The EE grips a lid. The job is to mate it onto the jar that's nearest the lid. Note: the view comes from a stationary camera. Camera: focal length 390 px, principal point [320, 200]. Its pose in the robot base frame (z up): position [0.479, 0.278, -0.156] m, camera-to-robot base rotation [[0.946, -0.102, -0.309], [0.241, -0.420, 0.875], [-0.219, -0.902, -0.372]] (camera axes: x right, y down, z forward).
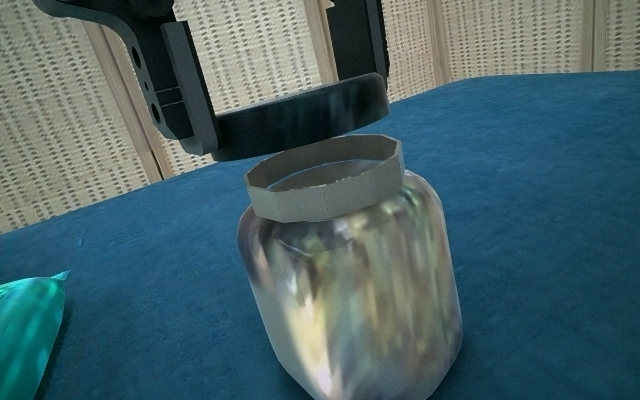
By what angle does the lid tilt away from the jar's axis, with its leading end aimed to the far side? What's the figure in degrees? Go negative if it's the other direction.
-5

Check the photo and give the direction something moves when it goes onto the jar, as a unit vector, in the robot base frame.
[0.00, 0.00, -1.00]

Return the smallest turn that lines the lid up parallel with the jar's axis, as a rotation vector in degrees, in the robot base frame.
[5, 4, 0]

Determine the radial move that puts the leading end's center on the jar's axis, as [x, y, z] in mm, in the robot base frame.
[5.0, 1.5, 0.0]

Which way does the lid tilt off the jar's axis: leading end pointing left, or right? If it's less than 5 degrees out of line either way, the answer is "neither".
neither

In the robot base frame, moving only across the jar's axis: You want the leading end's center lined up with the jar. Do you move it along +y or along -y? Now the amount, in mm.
1.5 mm +y
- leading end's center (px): [300, 133]
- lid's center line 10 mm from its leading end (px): [293, 107]
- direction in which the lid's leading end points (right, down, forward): [0.26, 0.92, 0.28]
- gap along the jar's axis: 11.0 mm
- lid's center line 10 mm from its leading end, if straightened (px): [294, 107]
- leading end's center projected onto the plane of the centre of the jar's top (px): [307, 161]
